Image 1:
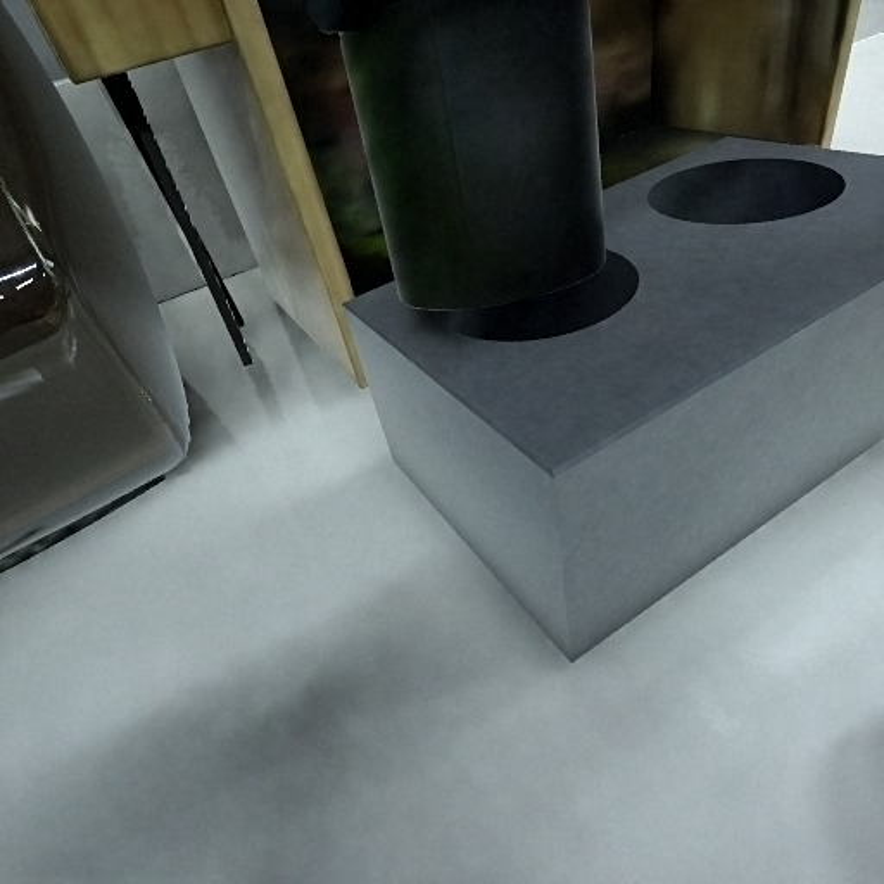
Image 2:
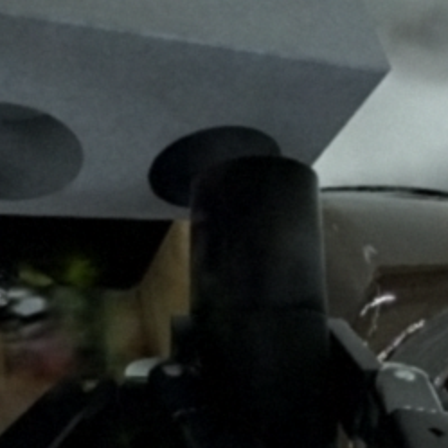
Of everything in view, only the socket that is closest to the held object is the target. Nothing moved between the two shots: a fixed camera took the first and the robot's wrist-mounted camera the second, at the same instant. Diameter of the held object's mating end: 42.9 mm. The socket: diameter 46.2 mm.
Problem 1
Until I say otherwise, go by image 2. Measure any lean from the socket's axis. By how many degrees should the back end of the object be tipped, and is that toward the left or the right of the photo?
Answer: 10°, toward the right.
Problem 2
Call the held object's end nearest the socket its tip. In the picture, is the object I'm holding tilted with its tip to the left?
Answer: No
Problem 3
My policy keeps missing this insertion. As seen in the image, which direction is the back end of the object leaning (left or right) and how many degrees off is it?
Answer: Left, 10 degrees
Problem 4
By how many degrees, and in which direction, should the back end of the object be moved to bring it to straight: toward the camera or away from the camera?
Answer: 7°, toward the camera
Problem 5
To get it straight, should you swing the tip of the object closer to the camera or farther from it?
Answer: farther
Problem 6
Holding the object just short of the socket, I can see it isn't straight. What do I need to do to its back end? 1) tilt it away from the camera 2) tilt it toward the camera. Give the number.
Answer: 2
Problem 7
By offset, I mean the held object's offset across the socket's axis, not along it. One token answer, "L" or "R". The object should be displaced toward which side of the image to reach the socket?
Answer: L
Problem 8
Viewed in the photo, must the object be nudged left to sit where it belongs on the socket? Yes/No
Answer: Yes
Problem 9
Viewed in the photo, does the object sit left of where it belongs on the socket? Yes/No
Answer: No
